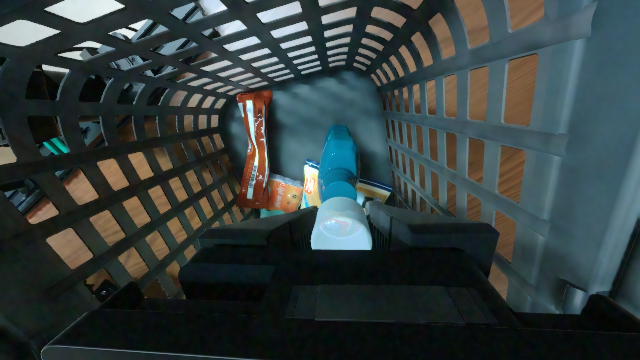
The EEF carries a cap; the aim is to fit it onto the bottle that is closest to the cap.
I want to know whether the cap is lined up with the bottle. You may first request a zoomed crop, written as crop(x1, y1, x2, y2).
crop(320, 150, 420, 250)
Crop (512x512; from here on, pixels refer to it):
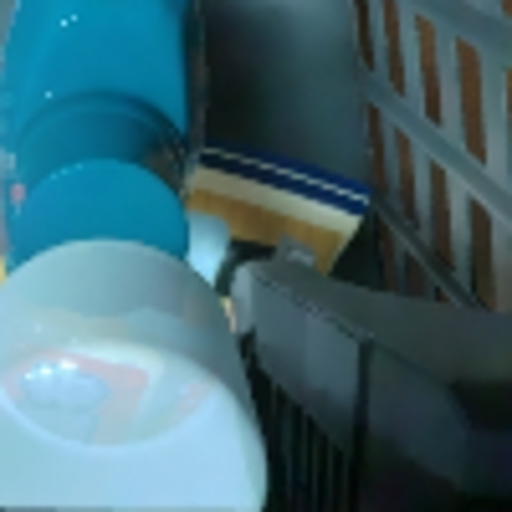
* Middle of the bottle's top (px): (101, 243)
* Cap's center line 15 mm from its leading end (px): (107, 420)
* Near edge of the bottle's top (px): (96, 161)
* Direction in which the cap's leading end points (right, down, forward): [0.08, -0.37, 0.93]
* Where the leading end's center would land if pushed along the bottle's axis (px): (101, 275)
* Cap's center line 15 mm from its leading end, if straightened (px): (109, 421)
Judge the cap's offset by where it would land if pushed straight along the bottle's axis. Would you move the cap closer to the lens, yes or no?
Yes
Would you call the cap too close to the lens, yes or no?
No
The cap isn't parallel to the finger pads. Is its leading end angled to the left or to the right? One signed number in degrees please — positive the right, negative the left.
-1
